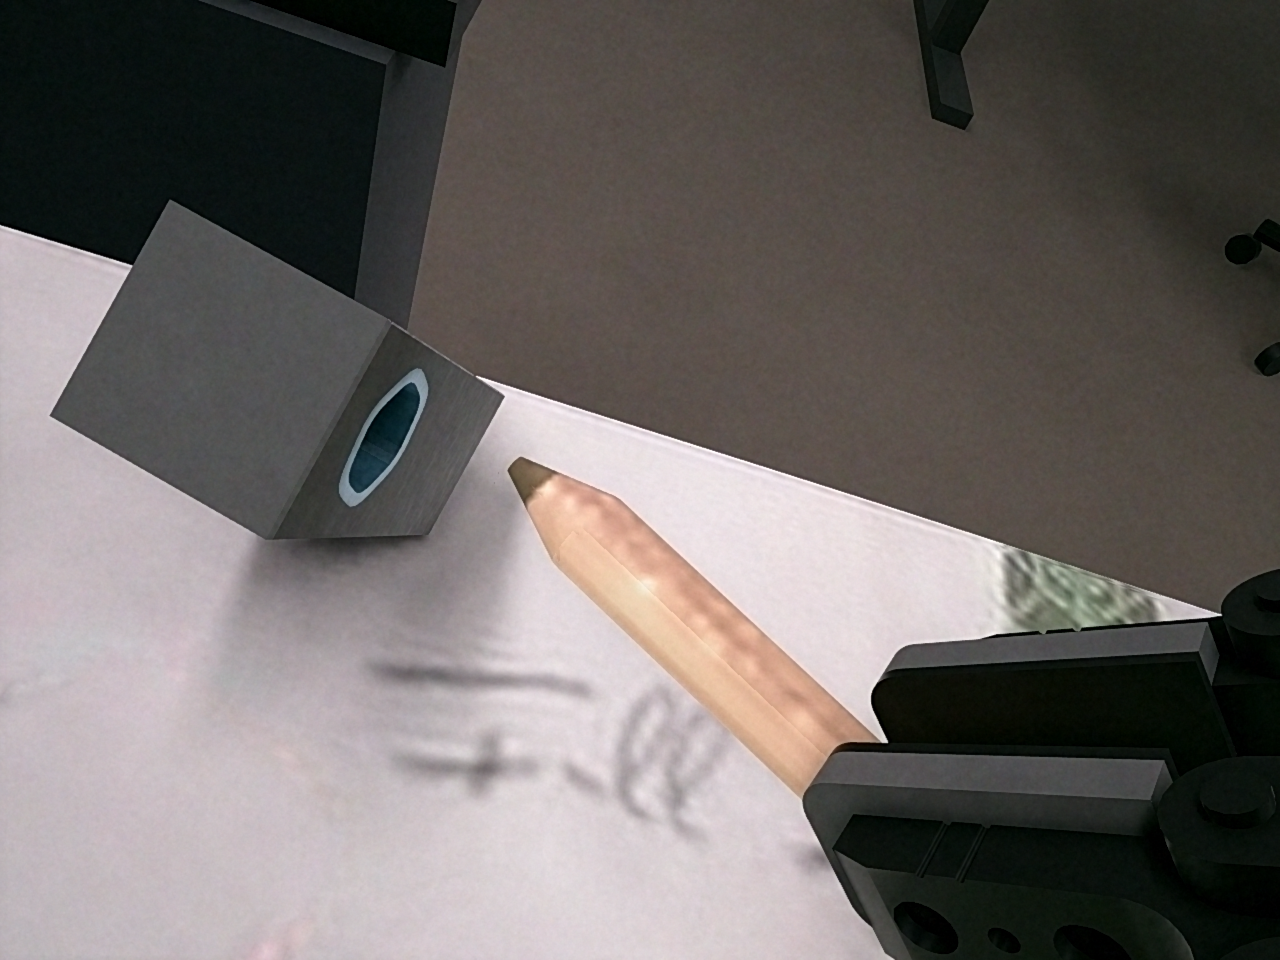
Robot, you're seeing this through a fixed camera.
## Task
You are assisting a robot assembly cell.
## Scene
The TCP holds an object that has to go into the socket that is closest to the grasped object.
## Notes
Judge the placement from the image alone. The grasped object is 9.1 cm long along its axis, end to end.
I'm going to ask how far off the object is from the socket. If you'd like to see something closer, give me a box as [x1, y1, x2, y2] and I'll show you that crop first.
[220, 130, 890, 800]
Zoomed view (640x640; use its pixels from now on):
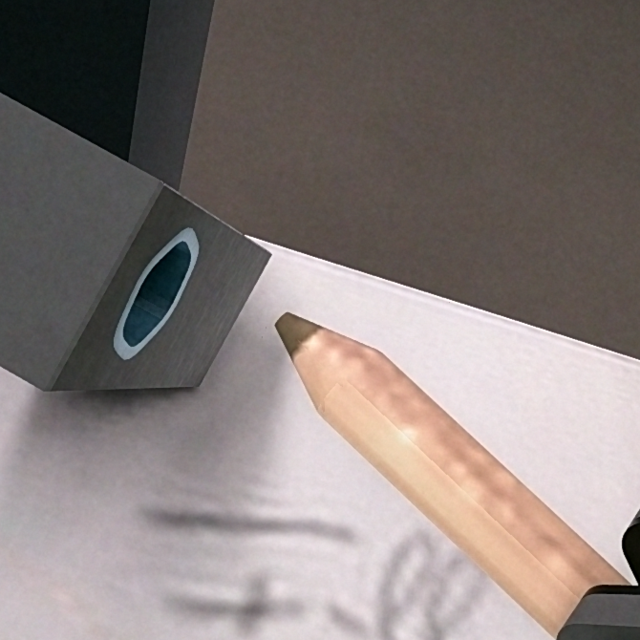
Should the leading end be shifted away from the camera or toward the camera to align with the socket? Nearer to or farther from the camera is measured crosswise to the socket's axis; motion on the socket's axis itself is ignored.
away
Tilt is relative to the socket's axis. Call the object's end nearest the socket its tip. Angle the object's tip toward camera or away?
toward
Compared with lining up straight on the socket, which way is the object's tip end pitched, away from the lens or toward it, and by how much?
Away from the lens, 2.8°
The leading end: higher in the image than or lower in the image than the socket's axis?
higher
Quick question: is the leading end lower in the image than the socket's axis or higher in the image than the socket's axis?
higher
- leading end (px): (281, 319)
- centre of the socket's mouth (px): (158, 294)
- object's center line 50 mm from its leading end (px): (563, 583)
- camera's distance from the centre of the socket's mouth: 14.9 cm
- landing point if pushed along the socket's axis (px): (157, 250)
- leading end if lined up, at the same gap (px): (274, 359)
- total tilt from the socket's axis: 14.2°
